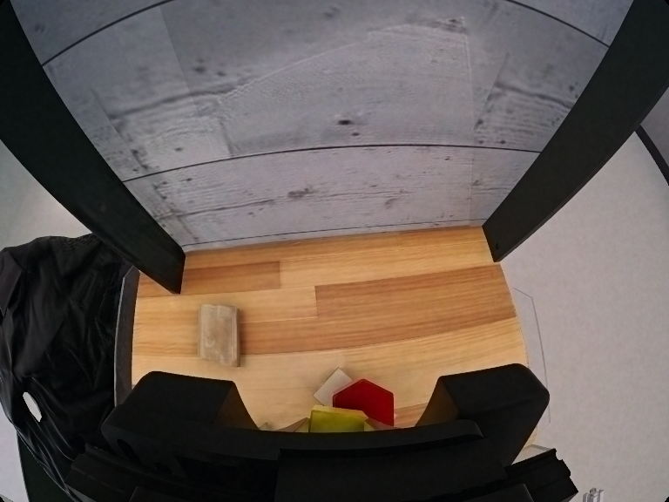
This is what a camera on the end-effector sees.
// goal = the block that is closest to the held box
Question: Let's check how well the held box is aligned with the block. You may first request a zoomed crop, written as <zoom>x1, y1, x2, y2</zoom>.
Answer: <zoom>260, 310, 450, 500</zoom>
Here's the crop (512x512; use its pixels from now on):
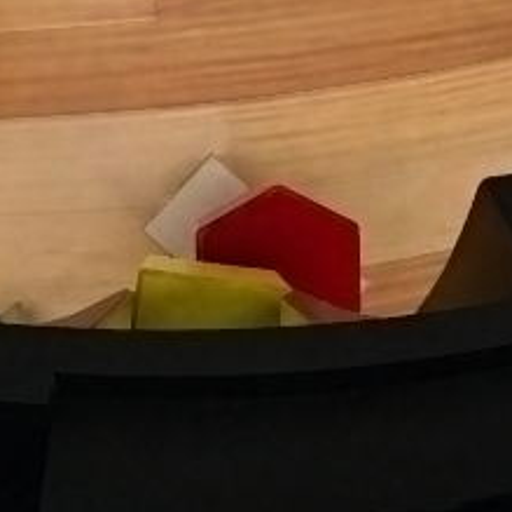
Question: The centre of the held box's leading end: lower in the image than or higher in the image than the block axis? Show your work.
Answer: Leading end at (204, 325), block at (280, 274)
Gap along the axis ≈ 3.6 mm
Pushed straight on, it lands at (203, 322)
Its miss has a component of 46.7 px toward the bottom of the picture
Scale that way ≈ 4.19 px/mm
Offset = 46.7 / 4.19 = 11.1 mm
=> Lower
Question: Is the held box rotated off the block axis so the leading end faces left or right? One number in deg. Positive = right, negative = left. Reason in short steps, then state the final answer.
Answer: Leading end at (204, 325)
10 mm back along its center line: (204, 334)
If it were straight, that would be at (204, 334)
The difference has a component of 0.6 px left
At about 4.87 px/mm, that's 0.6 / 4.87 = 0.1 mm
Its back end leans asin(0.1 / 10) = 1° that way, so its leading end points right
=> 1
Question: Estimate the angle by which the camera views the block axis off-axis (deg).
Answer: 10
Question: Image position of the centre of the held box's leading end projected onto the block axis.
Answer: (281, 276)
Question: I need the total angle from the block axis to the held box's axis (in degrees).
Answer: 1
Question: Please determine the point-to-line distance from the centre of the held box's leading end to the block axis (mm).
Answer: 20.4
